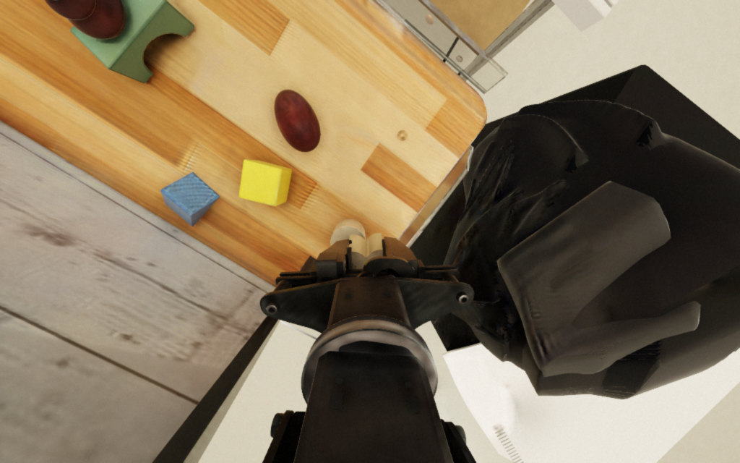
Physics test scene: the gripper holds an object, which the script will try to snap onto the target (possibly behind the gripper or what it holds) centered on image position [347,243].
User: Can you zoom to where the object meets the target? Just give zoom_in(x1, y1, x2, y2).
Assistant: zoom_in(300, 190, 420, 310)
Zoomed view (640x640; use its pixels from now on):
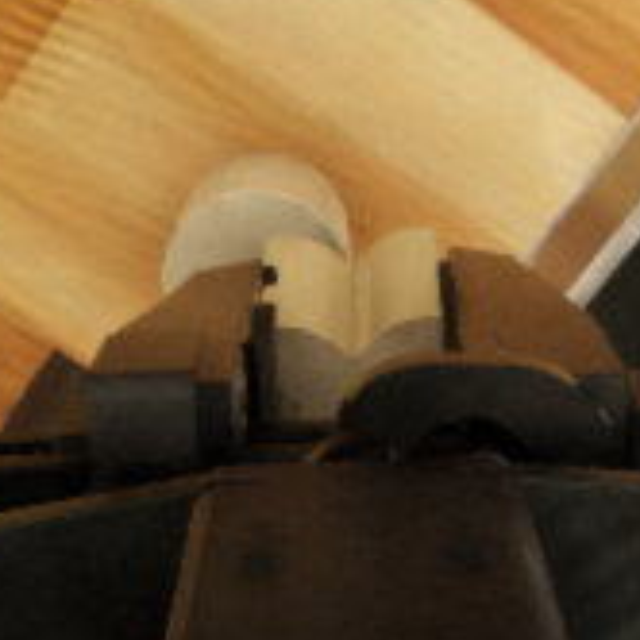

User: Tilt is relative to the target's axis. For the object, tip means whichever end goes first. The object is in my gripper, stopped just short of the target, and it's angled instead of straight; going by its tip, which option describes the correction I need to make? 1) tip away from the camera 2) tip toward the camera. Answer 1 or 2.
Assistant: 1

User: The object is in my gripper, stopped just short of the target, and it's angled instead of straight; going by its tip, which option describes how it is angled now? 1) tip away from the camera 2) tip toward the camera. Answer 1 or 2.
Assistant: 2

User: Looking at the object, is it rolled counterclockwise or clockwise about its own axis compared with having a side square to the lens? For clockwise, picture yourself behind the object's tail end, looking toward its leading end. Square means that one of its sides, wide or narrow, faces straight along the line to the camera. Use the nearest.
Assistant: counterclockwise

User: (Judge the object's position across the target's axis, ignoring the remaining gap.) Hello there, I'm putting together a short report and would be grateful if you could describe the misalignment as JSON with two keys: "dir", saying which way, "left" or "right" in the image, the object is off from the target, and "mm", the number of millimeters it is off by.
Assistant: {"dir": "right", "mm": 14.8}
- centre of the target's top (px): (256, 281)
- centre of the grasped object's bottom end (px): (354, 307)
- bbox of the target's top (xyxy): [161, 190, 350, 368]
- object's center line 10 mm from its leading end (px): (356, 343)
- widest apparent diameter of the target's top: 189 px
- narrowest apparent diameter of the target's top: 178 px
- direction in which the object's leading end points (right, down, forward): [-0.03, -0.42, 0.91]
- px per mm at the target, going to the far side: 6.3
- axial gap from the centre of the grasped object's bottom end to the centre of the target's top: 13.7 mm
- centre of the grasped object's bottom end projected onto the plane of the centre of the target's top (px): (353, 280)
